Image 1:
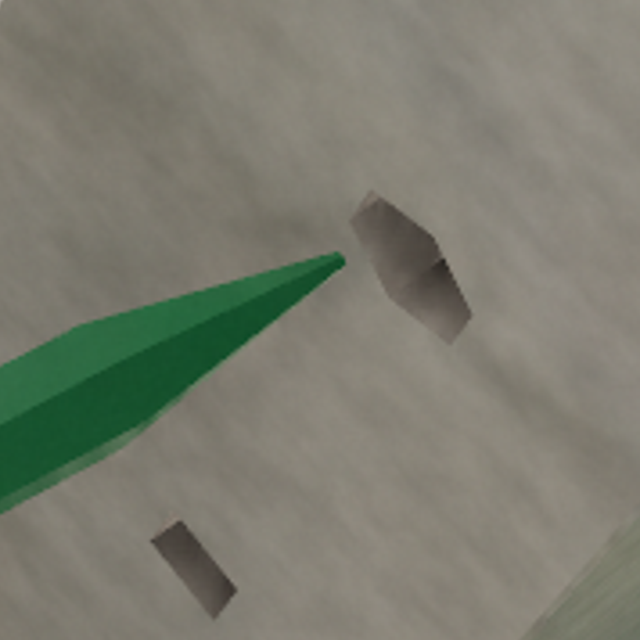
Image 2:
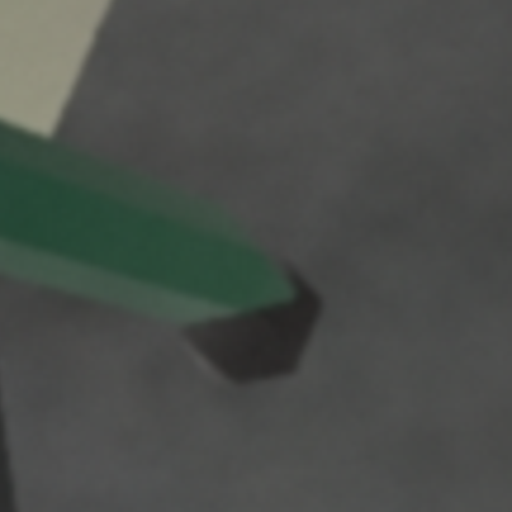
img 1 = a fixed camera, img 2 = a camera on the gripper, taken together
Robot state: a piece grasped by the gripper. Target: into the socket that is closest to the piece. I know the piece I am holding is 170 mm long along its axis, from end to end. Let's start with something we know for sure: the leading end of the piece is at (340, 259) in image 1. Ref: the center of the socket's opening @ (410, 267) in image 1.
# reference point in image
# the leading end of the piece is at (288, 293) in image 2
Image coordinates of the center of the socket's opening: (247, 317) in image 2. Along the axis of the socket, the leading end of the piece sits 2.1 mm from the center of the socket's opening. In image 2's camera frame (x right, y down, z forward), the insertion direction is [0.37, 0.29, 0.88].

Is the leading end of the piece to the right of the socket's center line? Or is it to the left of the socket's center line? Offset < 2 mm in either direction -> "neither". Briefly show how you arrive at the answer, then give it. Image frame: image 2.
Leading end at (288, 293), socket at (247, 317)
Gap along the axis ≈ 2.1 mm
Pushed straight in, it lands at (298, 303)
Its miss has a component of 51.5 px right
Scale that way ≈ 15.27 px/mm
Offset = 51.5 / 15.27 = 3.4 mm
=> right

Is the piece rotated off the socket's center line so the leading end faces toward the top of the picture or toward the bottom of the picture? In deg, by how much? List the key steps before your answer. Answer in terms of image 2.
Leading end at (288, 293)
30 mm back along its center line: (132, 241)
If it were straight, that would be at (124, 136)
The difference has a component of 102.3 px toward the bottom of the picture
At about 17.21 px/mm, that's 102.3 / 17.21 = 5.9 mm
Its back end leans asin(5.9 / 30) = 11° that way, so its leading end points toward the top of the picture
=> up, 11°

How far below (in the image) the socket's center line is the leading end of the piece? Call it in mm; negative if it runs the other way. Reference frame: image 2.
-0.5

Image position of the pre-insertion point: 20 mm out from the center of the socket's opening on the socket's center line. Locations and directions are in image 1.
(129, 471)

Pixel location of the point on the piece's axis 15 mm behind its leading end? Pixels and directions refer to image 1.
(128, 372)

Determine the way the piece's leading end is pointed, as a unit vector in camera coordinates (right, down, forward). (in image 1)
[0.73, -0.42, 0.55]

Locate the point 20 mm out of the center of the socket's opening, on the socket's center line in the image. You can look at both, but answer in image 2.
(140, 220)

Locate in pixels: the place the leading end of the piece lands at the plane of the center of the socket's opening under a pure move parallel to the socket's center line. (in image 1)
(369, 238)

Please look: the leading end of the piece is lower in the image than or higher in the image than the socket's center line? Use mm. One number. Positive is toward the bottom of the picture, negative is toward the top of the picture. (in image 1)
-2.6

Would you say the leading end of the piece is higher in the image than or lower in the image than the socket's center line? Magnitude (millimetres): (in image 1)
higher, 2.6 mm

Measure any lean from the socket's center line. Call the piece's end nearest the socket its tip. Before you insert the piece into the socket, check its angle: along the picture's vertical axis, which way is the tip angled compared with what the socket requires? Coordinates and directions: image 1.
Down

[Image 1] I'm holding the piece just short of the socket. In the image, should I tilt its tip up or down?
Up

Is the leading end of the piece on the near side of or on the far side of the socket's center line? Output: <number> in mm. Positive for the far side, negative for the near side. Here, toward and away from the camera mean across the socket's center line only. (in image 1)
2.3

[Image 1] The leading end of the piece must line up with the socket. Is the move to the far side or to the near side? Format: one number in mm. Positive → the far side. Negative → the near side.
-2.3
